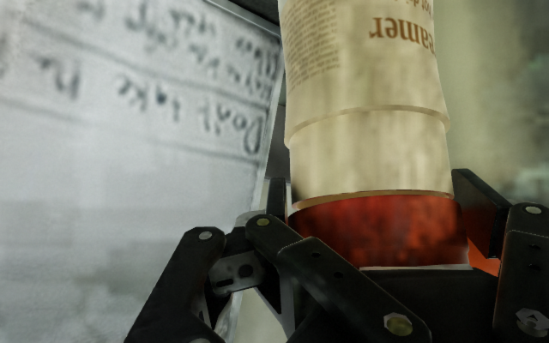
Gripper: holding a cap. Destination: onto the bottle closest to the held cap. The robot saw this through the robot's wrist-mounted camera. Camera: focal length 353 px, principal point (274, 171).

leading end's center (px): (368, 216)
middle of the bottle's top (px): (367, 204)
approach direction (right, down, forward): [-0.03, -0.97, 0.24]
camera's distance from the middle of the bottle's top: 16.2 cm
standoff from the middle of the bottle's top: 4.8 mm
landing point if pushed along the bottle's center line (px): (367, 205)
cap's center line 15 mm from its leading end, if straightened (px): (371, 250)
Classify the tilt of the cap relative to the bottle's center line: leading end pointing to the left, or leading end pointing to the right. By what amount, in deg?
left, 2°
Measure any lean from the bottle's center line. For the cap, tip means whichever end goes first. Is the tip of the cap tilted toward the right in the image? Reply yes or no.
no
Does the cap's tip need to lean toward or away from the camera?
It needs to lean toward the camera.
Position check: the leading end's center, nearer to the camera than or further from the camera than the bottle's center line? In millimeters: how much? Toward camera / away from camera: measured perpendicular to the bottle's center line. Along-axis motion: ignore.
Unclear from this view: somewhere between 1.0 mm nearer and 13.0 mm further. I'd look again from closer, or from another side.
